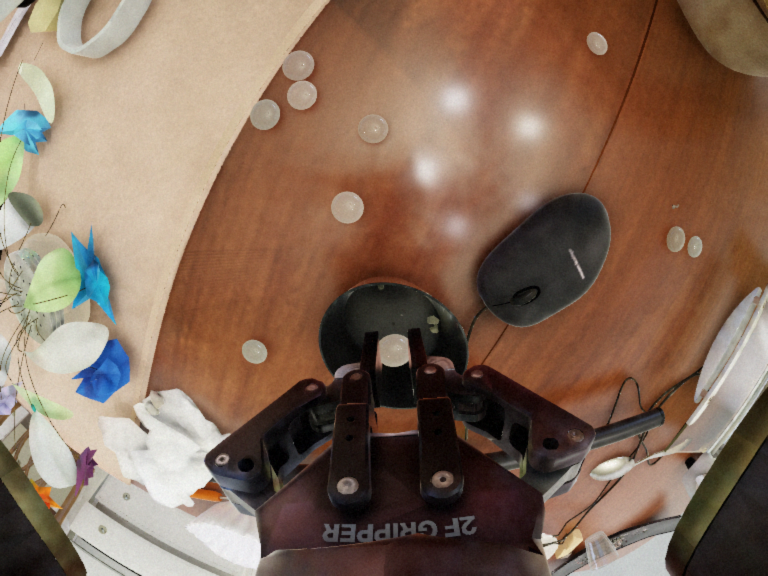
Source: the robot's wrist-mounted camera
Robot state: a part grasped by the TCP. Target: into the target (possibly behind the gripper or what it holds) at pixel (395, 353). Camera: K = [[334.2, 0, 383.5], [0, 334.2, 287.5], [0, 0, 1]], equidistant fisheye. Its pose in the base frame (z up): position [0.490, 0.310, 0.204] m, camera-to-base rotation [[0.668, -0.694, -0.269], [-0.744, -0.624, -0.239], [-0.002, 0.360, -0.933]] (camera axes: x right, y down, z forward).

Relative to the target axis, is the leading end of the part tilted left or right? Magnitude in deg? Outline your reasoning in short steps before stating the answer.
Leading end at [394, 346]
10 mm back along its center line: [394, 357]
If it were straight, that would be at [394, 356]
The difference has a component of 0.1 px right
At about 1.93 px/mm, that's 0.1 / 1.93 = 0.1 mm
Its tail end leans asin(0.1 / 10) = 1° that way, so its leading end points left
So: 1 degree left
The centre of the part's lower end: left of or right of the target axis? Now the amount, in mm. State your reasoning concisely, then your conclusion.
Leading end at [394, 346], target at [395, 353]
Gap along the axis ≈ 8.2 mm
Pushed straight in, it lands at [393, 338]
Its miss has a component of 0.6 px left
Scale that way ≈ 1.75 px/mm
Offset = 0.6 / 1.75 = 0.3 mm
So: 0.3 mm left
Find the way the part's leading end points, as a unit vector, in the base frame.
[0.07, 0.08, -0.99]
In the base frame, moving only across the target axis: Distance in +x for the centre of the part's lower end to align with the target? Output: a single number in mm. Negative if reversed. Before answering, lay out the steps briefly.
Move right ≈ 0.4 mm, along [0.71, -0.70, 0.00]
Move away from the camera ≈ 10.0 mm, along [-0.70, -0.71, 0.00]
x: 0.4 × 0.71 + 10.0 × -0.7 = -6.7 mm
So: -6.7
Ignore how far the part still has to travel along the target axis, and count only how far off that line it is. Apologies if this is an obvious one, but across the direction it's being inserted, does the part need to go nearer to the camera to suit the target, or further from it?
further
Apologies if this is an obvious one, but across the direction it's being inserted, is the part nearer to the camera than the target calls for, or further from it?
nearer
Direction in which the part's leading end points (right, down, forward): [-0.01, -0.45, 0.89]
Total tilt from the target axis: 6 degrees
